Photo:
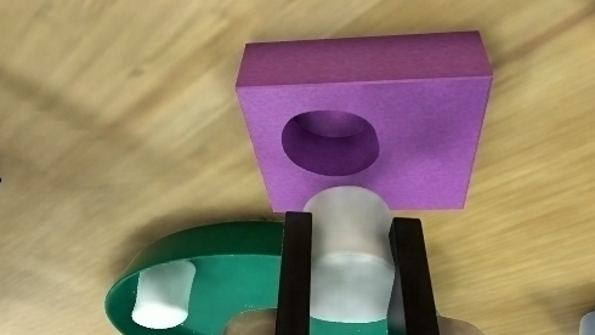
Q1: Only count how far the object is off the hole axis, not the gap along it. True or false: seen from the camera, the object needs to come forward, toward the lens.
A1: True
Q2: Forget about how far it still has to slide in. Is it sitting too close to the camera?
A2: No
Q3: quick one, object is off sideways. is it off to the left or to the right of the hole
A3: to the right
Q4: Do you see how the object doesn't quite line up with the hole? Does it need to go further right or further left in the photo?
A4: It needs to go further left.
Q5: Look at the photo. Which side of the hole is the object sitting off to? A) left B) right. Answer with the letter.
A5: B
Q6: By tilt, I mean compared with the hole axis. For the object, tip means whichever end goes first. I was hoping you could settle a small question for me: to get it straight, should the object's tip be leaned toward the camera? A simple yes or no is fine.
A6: Yes
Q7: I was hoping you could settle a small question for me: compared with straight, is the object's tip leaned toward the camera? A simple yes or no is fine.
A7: No
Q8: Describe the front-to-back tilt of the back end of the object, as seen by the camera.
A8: Leaning toward the camera
